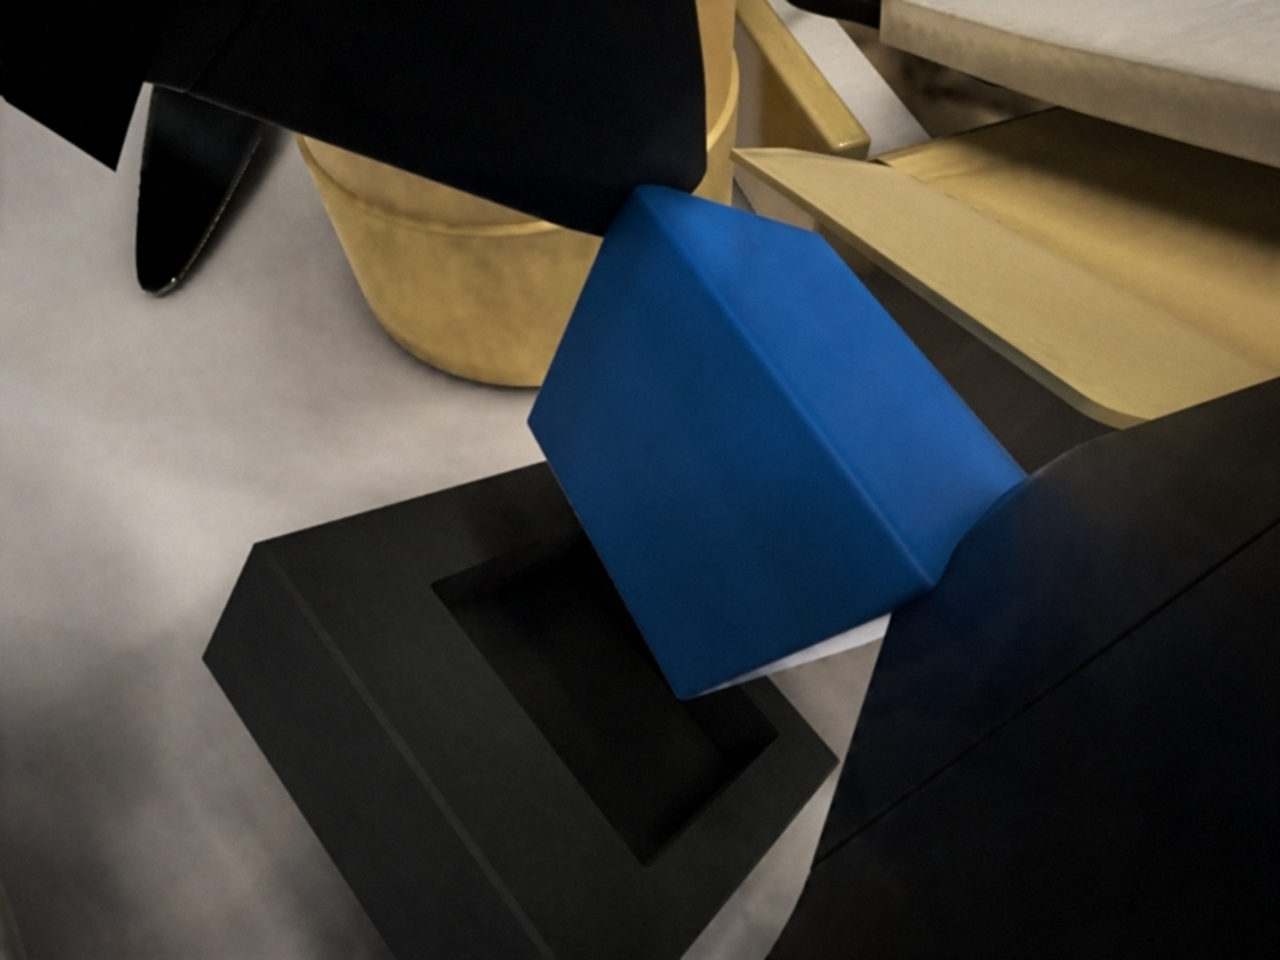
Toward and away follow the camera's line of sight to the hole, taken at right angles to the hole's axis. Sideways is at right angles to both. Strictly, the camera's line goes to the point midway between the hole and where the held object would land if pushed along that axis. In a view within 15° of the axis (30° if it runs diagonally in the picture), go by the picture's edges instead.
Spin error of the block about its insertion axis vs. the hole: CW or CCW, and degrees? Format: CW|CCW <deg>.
CW 14
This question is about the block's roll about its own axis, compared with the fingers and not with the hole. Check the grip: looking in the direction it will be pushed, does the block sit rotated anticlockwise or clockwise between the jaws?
It sits rotated clockwise between the jaws.
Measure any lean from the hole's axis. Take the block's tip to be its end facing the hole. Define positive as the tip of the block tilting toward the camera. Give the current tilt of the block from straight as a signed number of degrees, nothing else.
-2
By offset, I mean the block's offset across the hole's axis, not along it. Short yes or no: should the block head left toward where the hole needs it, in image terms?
No
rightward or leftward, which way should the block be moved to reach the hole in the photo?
rightward
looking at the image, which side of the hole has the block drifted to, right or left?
left
